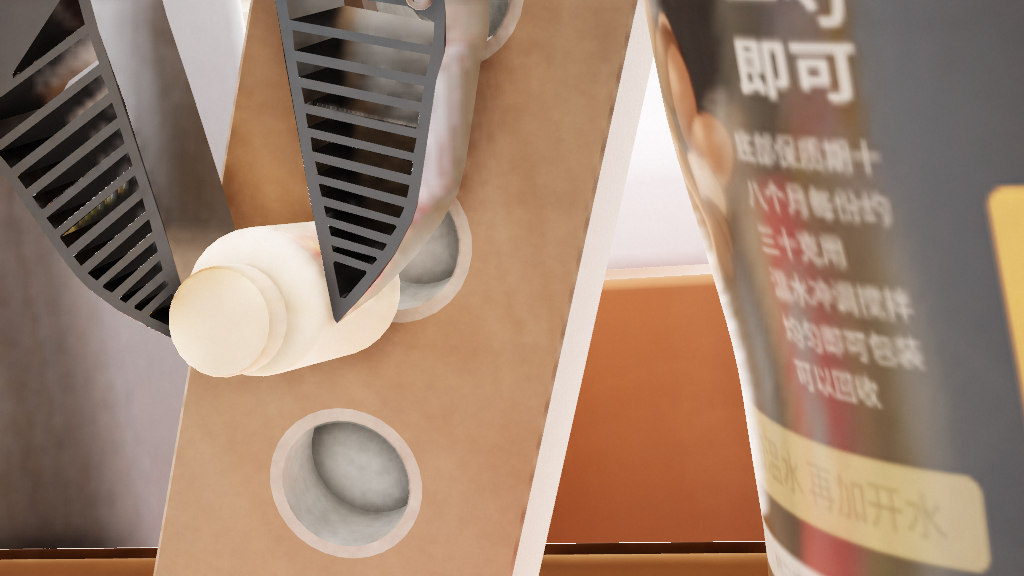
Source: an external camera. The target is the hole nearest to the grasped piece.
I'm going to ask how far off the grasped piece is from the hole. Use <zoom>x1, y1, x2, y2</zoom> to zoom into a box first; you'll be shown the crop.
<zoom>130, 126, 580, 576</zoom>
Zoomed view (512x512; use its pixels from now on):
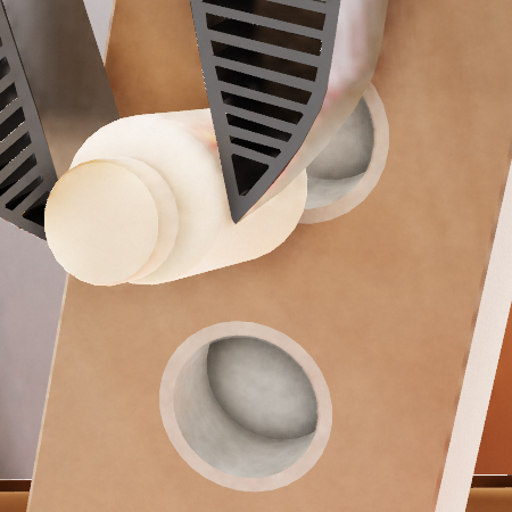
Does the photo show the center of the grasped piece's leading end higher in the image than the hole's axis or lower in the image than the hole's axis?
Lower
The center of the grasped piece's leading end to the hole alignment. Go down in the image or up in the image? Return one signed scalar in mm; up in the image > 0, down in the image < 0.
4
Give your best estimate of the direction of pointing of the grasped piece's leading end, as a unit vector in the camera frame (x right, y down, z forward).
[0.25, -0.06, 0.97]
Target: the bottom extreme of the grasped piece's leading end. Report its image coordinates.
(234, 259)
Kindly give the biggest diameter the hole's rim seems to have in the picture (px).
157 px
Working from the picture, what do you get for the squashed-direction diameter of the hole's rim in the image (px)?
146 px
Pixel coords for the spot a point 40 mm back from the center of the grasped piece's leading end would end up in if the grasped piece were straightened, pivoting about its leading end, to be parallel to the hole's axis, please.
(142, 267)
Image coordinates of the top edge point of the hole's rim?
(297, 55)
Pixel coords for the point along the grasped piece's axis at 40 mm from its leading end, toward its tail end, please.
(132, 205)
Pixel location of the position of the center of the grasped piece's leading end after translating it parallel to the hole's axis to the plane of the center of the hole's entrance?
(267, 156)
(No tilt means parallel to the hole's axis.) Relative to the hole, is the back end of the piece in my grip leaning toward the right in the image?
No
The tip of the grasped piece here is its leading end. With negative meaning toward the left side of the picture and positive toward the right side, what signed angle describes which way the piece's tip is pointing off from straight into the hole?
+2°
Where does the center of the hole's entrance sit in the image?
(298, 133)
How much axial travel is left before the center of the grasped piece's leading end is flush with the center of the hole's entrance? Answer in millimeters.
15 mm
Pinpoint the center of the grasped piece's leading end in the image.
(237, 183)
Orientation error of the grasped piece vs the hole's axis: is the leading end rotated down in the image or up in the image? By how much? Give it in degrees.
Down, 11 degrees
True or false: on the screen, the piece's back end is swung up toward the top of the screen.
True
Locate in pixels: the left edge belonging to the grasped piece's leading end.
(165, 178)
